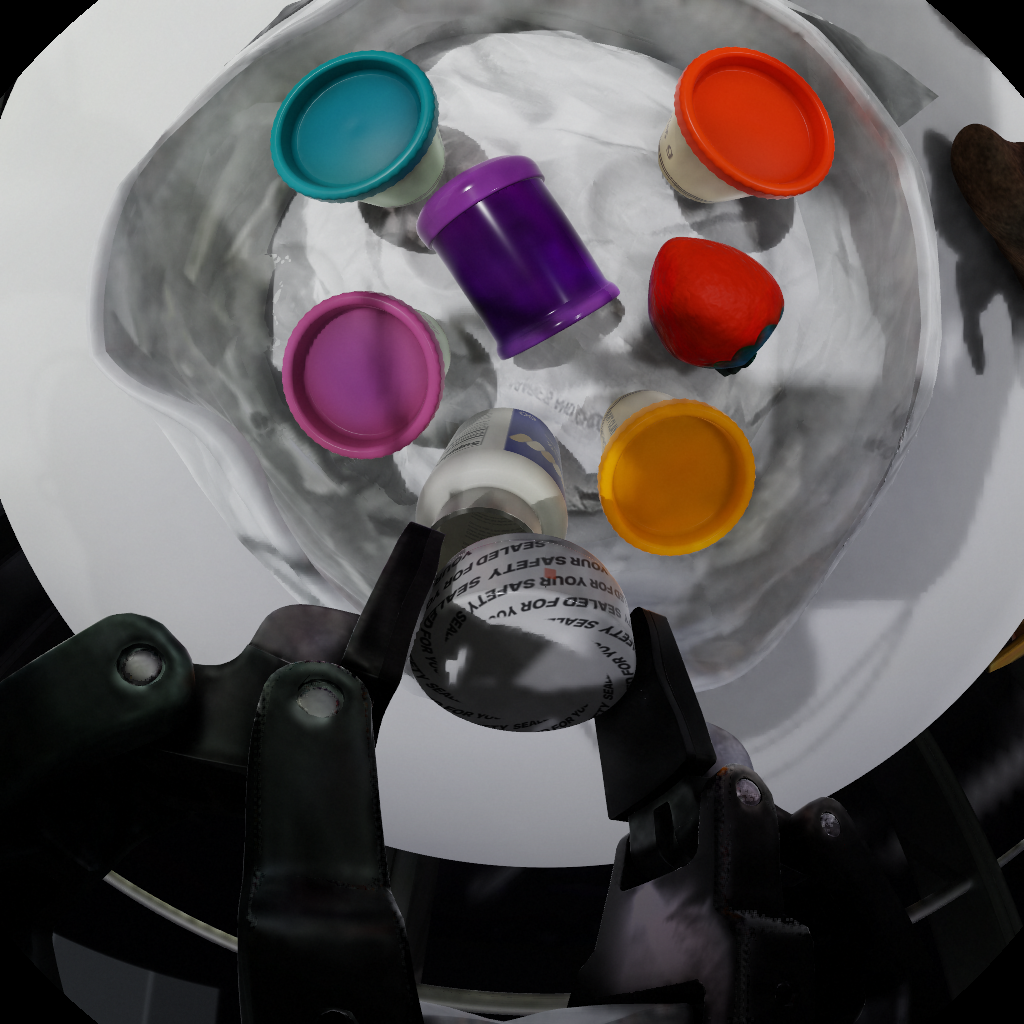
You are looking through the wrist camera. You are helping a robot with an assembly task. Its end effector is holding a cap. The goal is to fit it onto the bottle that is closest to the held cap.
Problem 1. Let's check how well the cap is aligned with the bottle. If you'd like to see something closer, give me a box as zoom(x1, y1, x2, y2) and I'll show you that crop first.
zoom(270, 360, 650, 740)
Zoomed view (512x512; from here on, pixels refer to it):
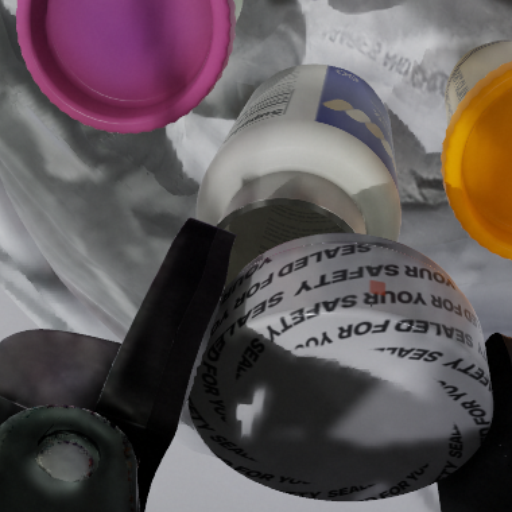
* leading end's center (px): [344, 334]
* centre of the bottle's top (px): [285, 276]
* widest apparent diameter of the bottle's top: 170 px
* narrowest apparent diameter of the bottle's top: 142 px
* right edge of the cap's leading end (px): [465, 346]
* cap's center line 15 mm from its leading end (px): [340, 412]
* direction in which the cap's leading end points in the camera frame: [0.06, -0.52, 0.85]
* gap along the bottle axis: 26.4 mm
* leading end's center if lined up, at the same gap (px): [267, 367]
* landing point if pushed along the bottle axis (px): [348, 245]

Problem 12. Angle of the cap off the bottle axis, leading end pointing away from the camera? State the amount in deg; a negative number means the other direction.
-5

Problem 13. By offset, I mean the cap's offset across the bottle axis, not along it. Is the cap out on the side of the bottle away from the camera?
No

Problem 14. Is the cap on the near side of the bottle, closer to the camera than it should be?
Yes
